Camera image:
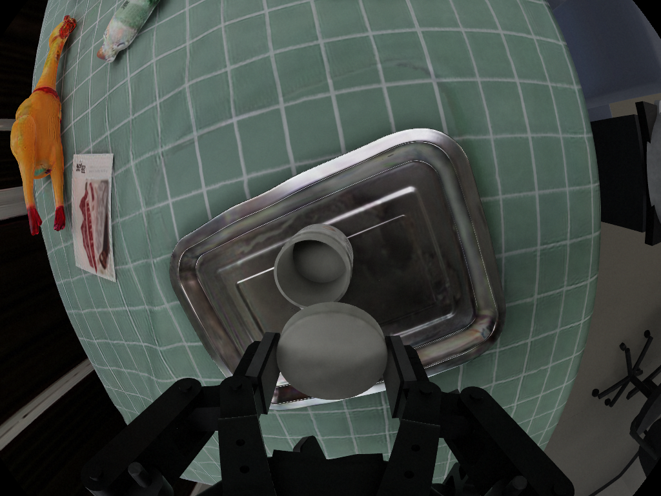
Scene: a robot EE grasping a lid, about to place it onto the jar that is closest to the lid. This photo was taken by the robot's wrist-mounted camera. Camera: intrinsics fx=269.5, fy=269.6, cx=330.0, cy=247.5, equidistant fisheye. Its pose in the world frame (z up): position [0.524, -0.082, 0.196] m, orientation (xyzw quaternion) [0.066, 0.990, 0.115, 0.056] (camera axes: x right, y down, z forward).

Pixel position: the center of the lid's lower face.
(332, 348)

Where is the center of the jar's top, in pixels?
(311, 275)

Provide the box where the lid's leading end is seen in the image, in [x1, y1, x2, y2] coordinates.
[280, 301, 384, 386]

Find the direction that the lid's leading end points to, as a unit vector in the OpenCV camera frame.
[0.03, -0.24, 0.97]

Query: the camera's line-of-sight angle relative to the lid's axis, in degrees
35 degrees

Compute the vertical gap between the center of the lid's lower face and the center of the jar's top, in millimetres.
34.6 mm

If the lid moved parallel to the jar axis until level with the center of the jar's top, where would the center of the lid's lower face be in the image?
(337, 316)

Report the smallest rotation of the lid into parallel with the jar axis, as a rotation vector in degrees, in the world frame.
[1, 4, 0]

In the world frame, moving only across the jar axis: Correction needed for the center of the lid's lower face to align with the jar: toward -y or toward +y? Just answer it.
-y

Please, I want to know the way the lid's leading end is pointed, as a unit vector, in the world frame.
[0.07, -0.01, -1.00]

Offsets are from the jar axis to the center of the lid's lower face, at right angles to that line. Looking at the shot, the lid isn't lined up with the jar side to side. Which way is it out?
Right

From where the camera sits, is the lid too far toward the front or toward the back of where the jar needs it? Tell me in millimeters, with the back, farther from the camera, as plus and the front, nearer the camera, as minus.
+22.1 mm

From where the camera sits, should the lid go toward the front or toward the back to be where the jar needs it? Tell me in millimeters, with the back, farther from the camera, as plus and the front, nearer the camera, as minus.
-22.1 mm
